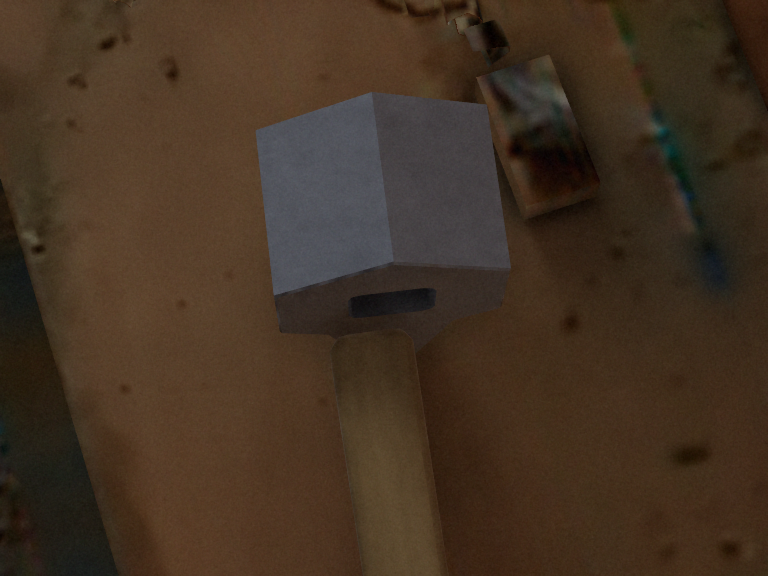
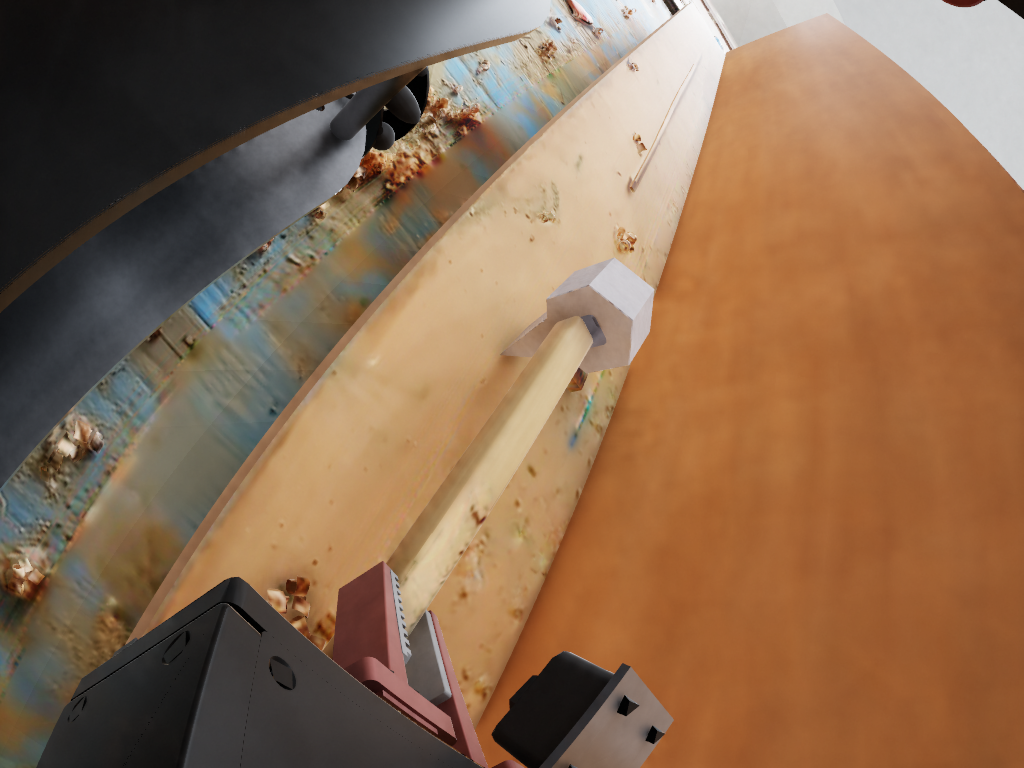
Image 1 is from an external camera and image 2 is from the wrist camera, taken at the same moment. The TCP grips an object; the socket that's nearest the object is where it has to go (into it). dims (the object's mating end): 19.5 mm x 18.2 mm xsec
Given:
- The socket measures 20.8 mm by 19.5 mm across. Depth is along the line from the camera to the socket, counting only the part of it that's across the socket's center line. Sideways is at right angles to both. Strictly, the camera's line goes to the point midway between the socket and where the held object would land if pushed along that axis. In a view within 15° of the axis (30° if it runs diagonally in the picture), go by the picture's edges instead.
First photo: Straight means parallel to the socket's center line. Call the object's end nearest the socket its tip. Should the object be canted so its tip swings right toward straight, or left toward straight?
Right
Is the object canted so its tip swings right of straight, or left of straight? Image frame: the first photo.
Left
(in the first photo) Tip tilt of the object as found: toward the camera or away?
As found, the tip is tilted 6.6° away from the camera.
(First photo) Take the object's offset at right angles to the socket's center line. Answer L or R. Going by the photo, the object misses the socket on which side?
L
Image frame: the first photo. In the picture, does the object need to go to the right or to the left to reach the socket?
It needs to go to the right.
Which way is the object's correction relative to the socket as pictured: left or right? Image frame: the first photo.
Right
